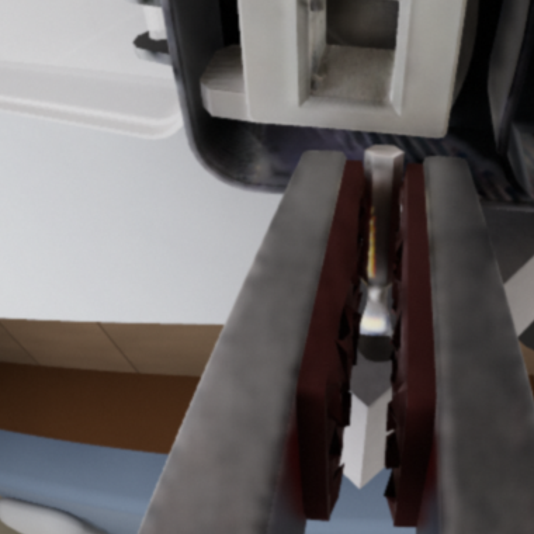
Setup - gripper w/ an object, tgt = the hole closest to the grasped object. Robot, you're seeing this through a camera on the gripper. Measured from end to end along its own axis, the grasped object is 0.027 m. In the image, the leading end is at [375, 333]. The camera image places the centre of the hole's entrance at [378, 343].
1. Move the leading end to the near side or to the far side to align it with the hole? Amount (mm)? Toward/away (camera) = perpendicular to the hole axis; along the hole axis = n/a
Far side, 0.4 mm
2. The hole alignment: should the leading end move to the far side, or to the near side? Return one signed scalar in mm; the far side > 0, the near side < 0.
0.4
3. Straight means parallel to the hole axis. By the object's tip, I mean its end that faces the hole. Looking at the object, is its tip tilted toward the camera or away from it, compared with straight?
toward
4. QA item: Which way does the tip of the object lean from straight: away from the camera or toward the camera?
The tip leans 18.1° toward the camera.
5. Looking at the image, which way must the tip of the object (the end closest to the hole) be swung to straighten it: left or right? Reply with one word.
left
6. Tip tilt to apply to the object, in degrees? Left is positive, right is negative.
+2.0°
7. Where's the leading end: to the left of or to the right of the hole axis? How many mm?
Left, 0.6 mm
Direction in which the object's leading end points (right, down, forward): [-0.03, 0.88, 0.48]
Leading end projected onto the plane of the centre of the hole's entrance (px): [374, 345]
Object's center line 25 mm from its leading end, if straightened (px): [387, 207]
